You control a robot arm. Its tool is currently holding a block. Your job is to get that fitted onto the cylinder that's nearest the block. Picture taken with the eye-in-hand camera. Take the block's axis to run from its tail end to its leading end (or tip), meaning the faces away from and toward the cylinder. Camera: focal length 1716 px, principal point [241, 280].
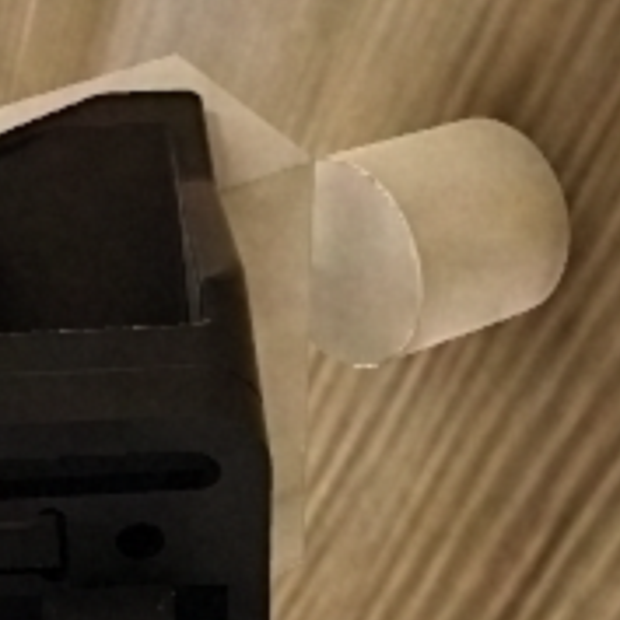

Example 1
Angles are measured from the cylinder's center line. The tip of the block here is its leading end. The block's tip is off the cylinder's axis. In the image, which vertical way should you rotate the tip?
Down
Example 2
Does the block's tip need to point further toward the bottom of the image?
Yes
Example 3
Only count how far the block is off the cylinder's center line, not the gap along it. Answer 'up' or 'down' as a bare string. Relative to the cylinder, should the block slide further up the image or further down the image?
up
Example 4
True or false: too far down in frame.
True
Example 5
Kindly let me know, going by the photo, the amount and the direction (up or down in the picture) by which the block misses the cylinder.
Down, 2.6 mm
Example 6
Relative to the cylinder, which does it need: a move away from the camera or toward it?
away
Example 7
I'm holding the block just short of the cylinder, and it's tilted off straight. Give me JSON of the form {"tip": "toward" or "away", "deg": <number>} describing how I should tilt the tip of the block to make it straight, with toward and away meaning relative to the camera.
{"tip": "away", "deg": 12}
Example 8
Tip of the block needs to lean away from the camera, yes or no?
Yes
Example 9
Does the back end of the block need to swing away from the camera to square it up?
No
